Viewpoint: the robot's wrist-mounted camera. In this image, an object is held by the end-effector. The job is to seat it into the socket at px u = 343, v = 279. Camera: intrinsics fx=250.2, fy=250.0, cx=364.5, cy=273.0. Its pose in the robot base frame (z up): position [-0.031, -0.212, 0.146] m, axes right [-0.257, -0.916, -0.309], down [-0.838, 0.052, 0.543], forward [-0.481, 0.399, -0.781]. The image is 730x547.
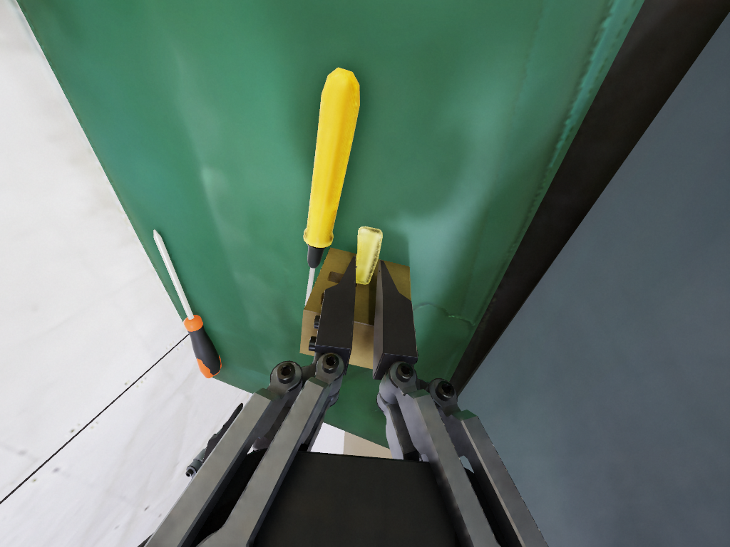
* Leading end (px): [359, 282]
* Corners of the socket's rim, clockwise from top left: [330, 271], [358, 277], [356, 287], [326, 280]
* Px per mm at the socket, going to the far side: 1.1
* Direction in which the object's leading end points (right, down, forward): [-0.21, 0.76, 0.61]
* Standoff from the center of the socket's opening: 0.9 mm
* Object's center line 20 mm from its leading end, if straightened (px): [366, 254]
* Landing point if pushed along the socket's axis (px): [359, 283]

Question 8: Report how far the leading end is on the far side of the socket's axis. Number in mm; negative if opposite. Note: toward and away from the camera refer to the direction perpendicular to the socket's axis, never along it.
-0.4

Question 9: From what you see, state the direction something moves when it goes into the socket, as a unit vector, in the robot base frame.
[-0.88, 0.47, 0.00]

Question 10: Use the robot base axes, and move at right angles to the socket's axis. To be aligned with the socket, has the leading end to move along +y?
Yes

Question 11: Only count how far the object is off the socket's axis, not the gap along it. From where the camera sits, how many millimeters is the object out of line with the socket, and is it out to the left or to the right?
9.5 mm, to the right

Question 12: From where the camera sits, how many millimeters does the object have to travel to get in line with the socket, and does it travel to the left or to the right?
9.5 mm, to the left

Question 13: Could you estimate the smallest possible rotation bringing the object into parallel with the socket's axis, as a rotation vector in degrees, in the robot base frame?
[0, 0, 0]

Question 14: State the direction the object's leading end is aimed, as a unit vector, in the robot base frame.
[-0.88, 0.47, 0.00]
